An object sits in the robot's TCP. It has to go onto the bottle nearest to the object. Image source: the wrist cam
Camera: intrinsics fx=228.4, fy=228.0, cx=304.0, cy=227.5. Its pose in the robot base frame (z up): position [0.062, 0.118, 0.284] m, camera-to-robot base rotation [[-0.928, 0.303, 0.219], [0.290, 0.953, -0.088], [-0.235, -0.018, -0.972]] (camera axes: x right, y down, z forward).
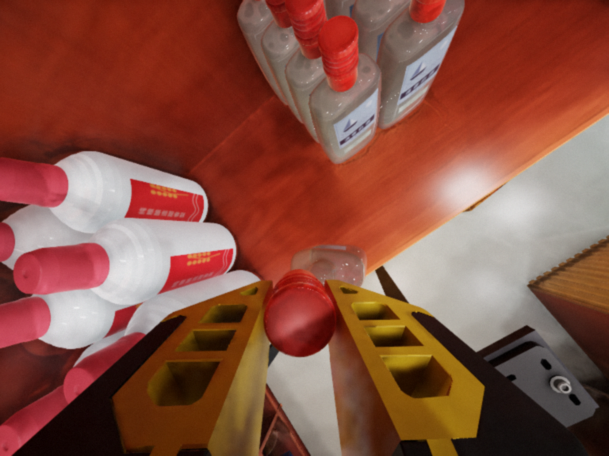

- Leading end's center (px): [298, 291]
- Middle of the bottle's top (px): [315, 281]
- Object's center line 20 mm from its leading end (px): [299, 304]
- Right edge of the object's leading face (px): [321, 291]
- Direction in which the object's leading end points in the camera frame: [-0.03, 0.03, 1.00]
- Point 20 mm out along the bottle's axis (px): [307, 289]
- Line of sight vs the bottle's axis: 16.3 degrees
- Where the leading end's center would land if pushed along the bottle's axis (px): [312, 278]
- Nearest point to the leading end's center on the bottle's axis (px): [302, 295]
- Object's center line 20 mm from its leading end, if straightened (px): [285, 304]

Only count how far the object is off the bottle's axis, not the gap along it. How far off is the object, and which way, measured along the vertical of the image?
1.8 mm toward the top

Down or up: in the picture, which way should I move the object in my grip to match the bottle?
down

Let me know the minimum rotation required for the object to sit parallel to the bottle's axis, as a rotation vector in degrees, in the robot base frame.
[4, 15, 0]

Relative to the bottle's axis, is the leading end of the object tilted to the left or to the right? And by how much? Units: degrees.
15.6 degrees left

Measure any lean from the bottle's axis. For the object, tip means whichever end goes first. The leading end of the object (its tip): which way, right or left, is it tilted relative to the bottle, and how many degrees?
Left, 15.6°

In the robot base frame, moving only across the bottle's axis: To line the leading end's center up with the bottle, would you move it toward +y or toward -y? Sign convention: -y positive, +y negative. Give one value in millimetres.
-2.2

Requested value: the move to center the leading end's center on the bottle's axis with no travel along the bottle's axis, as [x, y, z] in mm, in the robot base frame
[-1.2, 2.2, 0.0]

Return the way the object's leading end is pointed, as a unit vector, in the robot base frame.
[0.26, -0.07, -0.96]

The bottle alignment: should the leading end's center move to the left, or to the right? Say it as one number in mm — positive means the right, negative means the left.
1.8

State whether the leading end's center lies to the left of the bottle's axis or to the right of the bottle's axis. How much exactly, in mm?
1.8 mm left

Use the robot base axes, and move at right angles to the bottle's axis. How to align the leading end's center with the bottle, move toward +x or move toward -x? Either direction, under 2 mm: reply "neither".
neither
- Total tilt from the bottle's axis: 15.6 degrees
